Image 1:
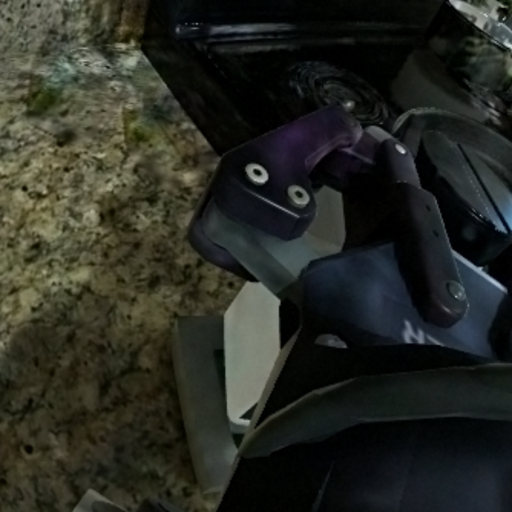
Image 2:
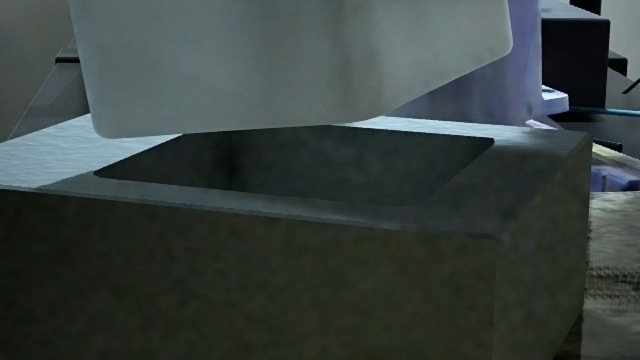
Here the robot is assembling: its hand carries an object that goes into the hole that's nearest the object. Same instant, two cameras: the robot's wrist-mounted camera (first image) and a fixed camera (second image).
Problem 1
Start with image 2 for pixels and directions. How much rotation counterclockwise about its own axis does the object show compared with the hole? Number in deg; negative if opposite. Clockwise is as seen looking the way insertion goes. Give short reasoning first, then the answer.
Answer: Across its leading end, its midline runs from [186, 105] to [454, 83]
Matched to the hole, that would run from [171, 111] to [465, 77]
So it's rolled about 11° clockwise
=> -11
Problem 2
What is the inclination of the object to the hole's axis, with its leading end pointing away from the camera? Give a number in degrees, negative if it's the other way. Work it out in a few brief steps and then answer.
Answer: If it were straight, the object would be seen about 80° from end-on
It's seen about 82° from end-on
Its top leans 82 - 80 = 2° farther from the camera, so its leading end points closer to the camera
=> -2
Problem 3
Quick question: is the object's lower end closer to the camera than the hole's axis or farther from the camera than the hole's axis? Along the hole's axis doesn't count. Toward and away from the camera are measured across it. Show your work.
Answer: Image 2: leading end at [312, 95], hole at [306, 155]
Image 1: leading end at [280, 373], hole at [278, 386]
Let g be the gap along the axis, d the offset away from image 2's camera, and s the offset to the right in image 2
s ≈ 1.2 mm
In image 2 it looks 13.8 mm out along the axis: 0.98 g + 0.21 d = 13.8
In image 1 it looks -4.3 mm across the axis (right is positive): 0.96 d - 0.29 s = -4.3
Solving: g = 15.0 mm, d = -4.1 mm
=> Closer
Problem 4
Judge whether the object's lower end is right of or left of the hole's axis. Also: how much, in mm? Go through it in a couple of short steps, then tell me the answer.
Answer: Leading end at [312, 95], hole at [306, 155]
Gap along the axis ≈ 15.0 mm
Pushed straight in, it lands at [311, 159]
Its miss has a component of 5.1 px right
Scale that way ≈ 4.35 px/mm
Offset = 5.1 / 4.35 = 1.2 mm
=> 1.2 mm right
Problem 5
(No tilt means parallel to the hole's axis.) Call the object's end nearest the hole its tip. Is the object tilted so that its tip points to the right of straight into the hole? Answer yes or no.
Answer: yes
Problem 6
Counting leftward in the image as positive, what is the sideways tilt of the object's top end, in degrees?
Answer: 11°
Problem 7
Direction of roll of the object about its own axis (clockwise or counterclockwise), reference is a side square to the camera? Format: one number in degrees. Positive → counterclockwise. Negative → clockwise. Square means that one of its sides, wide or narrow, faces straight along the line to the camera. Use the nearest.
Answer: -33
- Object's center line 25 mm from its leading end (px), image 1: [299, 356]
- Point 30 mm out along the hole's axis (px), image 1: [293, 369]
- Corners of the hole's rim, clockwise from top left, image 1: [209, 335], [314, 329], [348, 431], [236, 452]
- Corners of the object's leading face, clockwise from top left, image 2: [87, 142], [269, 74], [521, 50], [370, 123]
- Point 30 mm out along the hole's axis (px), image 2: [307, 26]
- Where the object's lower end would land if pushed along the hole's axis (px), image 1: [273, 381]
